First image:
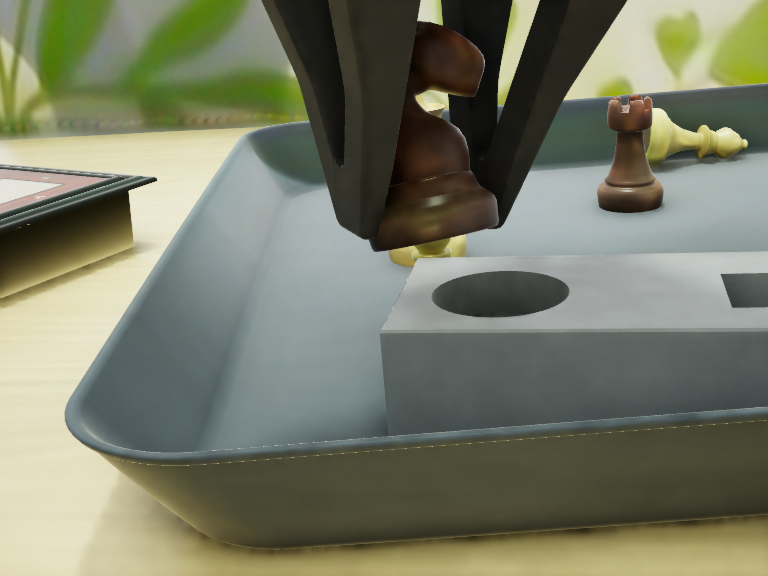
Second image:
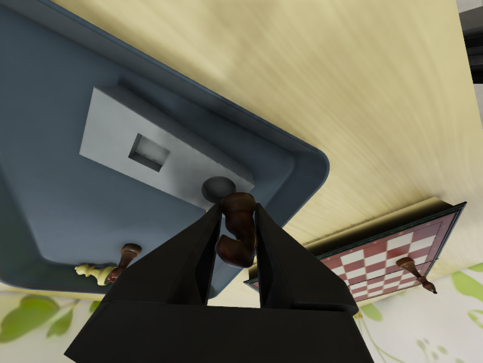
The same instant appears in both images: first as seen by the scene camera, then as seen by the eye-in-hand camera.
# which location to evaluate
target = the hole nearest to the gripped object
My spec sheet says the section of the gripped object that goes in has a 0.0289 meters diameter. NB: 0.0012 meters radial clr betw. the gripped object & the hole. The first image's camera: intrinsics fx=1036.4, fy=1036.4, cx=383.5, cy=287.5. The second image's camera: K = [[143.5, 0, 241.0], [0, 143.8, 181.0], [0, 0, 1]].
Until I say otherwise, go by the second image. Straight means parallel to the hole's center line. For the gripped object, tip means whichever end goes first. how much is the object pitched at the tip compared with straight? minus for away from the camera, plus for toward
+16°
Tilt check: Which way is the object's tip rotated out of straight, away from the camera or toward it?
The tip is rotated 16° toward the camera.
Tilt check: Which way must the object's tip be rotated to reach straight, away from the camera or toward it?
The tip must be rotated 16° away from the camera.
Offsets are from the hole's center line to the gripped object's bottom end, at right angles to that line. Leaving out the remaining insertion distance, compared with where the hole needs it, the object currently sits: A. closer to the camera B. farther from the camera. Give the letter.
A
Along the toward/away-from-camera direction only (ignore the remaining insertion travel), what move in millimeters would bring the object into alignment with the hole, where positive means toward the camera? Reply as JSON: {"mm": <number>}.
{"mm": -1}
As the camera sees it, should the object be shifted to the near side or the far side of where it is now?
the far side
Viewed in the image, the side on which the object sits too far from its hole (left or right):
Right
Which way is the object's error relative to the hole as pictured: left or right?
Right
